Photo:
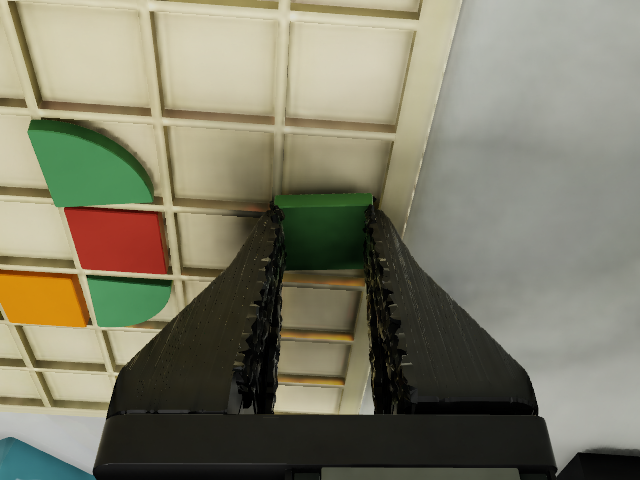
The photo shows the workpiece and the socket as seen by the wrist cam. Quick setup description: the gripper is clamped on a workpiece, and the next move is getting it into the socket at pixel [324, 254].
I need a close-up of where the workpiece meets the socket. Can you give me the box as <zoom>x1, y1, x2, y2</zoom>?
<zoom>220, 70, 460, 310</zoom>
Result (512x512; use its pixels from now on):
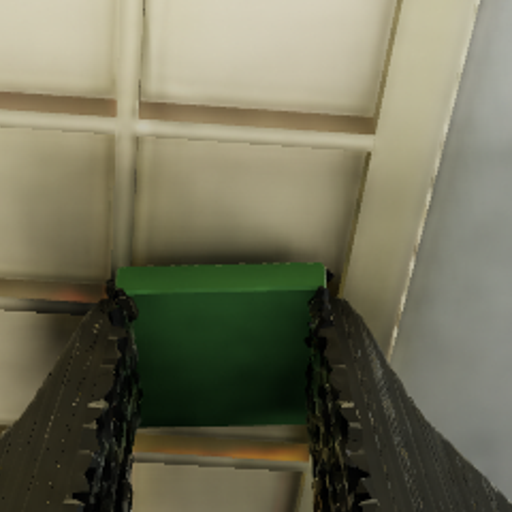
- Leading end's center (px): (223, 335)
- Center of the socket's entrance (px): (223, 394)
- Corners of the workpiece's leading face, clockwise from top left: (116, 265), (325, 260), (320, 399), (132, 403)
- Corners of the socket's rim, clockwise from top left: (126, 316), (336, 331), (310, 463), (121, 451)
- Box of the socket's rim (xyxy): [121, 316, 336, 463]
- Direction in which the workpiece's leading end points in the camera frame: [0.00, -0.73, 0.68]
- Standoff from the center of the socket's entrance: 1.4 mm
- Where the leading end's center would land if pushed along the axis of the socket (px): (223, 328)
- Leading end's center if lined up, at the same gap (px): (223, 401)
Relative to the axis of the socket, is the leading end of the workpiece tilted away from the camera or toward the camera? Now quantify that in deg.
0 degrees
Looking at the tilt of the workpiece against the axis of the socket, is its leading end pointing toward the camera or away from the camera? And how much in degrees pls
0 degrees
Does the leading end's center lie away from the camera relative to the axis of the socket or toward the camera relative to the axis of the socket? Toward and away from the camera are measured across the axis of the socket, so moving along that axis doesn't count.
Toward
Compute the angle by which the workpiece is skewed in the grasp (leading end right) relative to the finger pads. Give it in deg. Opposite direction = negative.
0
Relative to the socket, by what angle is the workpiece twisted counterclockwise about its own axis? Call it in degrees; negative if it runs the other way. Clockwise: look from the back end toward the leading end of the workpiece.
6
